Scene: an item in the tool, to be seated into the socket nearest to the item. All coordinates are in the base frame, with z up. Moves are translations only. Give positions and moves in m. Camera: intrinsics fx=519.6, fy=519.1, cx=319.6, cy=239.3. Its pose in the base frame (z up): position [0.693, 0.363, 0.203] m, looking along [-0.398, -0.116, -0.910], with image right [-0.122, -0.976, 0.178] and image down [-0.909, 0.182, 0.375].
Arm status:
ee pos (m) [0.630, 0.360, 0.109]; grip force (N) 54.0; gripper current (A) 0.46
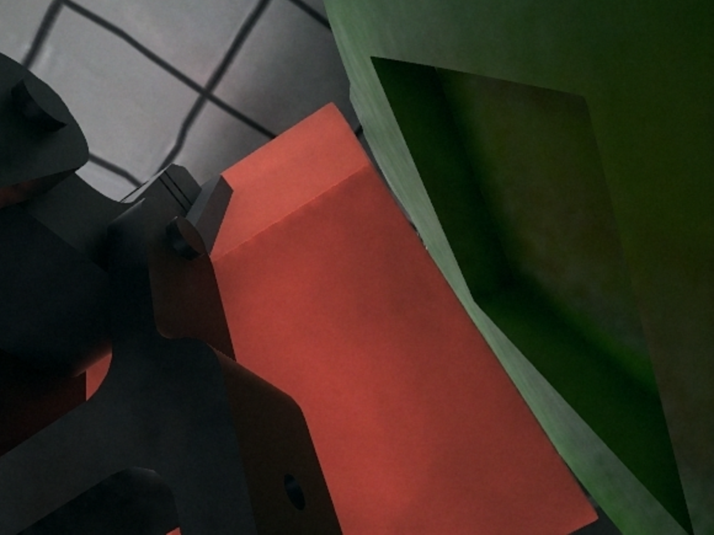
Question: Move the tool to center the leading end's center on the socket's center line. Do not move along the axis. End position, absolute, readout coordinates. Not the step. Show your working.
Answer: Now at [0.630, 0.360, 0.109]
Move by [0.001, 0.000, 0.007]
x: 0.630 + 0.001 = 0.631
y: 0.360 + 0.000 = 0.360
z: 0.109 + 0.007 = 0.116
So: [0.631, 0.360, 0.116]
